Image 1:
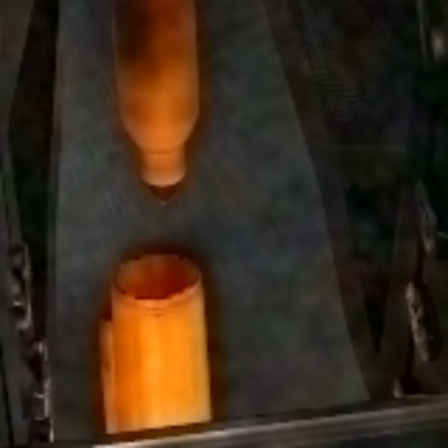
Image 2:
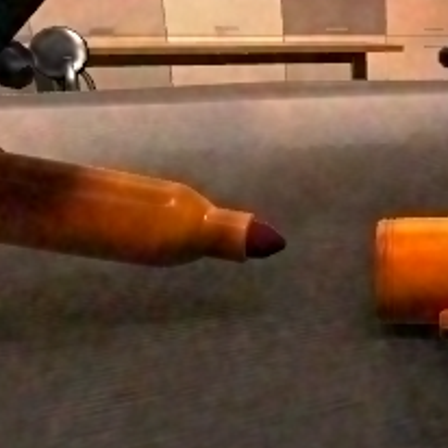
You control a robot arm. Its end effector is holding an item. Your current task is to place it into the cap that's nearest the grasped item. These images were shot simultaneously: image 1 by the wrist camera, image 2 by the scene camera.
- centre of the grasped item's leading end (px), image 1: x=165, y=201
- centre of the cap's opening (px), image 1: x=156, y=276
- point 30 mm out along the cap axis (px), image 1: x=143, y=69
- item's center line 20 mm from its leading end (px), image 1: x=157, y=73
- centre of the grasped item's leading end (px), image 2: x=286, y=244
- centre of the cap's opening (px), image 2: x=379, y=270
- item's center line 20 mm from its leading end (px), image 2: x=126, y=218
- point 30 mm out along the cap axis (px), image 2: x=140, y=274
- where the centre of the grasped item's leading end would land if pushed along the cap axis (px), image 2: x=379, y=243
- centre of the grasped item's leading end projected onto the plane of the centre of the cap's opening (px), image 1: x=170, y=286
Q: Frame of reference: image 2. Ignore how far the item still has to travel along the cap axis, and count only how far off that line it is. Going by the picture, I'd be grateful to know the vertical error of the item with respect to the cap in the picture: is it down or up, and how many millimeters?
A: Up, 3.5 mm
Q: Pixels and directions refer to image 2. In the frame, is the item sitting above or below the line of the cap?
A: Above
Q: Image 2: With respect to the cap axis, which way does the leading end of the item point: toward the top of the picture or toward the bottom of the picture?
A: down
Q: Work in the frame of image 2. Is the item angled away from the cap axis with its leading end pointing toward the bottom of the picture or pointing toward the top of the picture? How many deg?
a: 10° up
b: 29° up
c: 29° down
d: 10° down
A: d
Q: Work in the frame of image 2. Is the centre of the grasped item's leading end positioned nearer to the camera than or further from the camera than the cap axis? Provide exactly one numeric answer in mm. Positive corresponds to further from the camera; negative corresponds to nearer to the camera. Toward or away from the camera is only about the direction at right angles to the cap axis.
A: 0.7
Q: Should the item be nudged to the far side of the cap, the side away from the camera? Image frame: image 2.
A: No
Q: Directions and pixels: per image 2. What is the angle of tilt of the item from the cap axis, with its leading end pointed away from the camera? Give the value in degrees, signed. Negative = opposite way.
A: 4
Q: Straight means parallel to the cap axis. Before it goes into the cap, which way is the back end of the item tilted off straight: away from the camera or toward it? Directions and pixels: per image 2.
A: The back end is tilted 4° toward the camera.
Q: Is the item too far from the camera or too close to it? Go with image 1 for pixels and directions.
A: Too close to the camera, by 2.9 mm.
